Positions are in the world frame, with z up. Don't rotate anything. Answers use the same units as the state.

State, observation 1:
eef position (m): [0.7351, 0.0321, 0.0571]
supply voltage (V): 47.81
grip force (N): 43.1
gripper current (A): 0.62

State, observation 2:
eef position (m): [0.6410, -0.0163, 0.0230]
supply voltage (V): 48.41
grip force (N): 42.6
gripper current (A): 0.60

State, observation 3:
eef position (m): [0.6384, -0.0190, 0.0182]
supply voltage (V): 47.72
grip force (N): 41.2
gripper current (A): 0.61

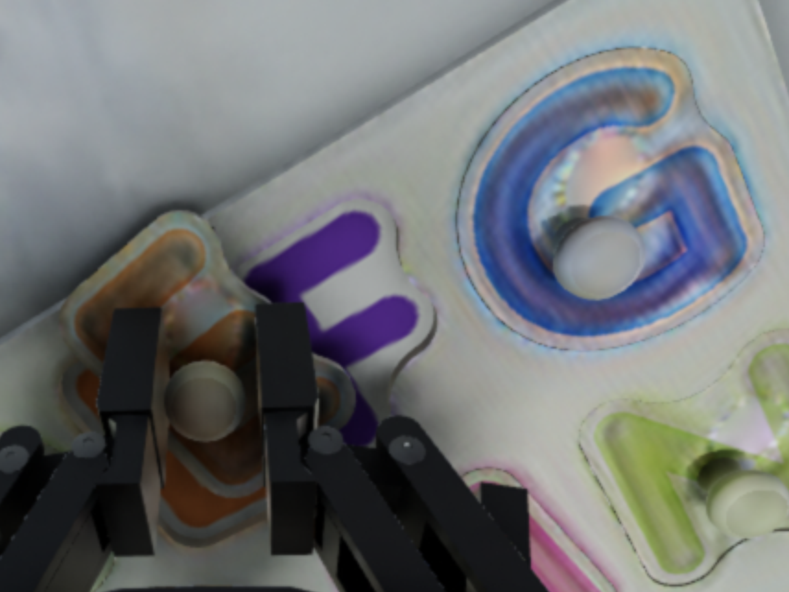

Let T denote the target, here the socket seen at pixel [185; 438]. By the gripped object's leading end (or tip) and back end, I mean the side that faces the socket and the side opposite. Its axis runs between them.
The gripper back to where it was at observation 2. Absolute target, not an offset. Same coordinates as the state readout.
[0.6410, -0.0163, 0.0230]
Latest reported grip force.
41.2 N
